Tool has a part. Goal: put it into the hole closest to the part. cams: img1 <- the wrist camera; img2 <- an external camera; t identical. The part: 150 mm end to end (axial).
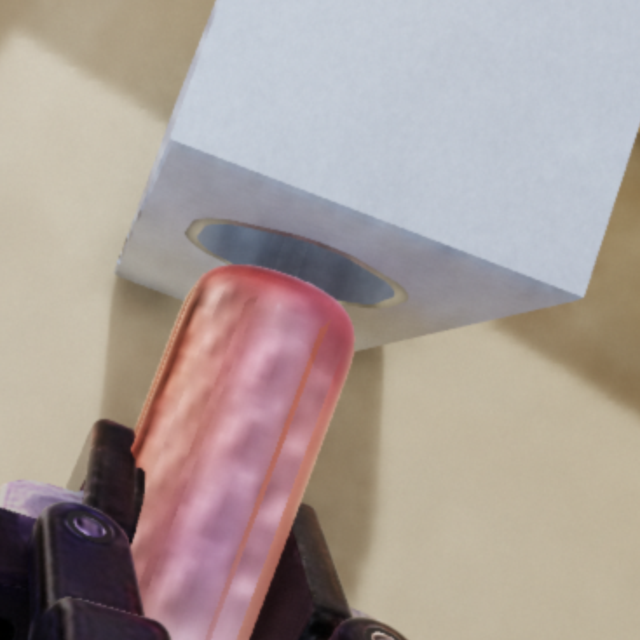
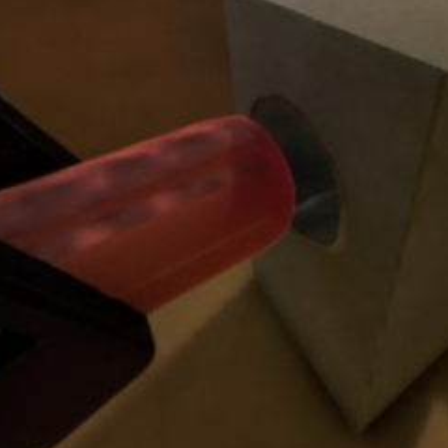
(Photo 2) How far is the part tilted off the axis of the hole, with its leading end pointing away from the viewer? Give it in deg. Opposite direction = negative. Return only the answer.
-1

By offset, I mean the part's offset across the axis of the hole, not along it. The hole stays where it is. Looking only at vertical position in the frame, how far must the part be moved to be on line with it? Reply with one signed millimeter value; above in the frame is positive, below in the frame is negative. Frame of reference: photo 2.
-3.4 mm

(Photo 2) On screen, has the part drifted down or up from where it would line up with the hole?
Up
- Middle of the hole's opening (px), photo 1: (293, 266)
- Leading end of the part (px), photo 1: (285, 279)
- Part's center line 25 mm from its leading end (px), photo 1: (232, 423)
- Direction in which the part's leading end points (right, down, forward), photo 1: [0.36, -0.93, 0.07]
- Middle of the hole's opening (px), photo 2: (290, 174)
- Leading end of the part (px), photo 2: (275, 165)
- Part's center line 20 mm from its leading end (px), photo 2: (187, 203)
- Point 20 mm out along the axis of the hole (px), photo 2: (209, 213)
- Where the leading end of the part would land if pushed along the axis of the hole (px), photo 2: (288, 159)
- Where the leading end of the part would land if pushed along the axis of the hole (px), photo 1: (292, 260)
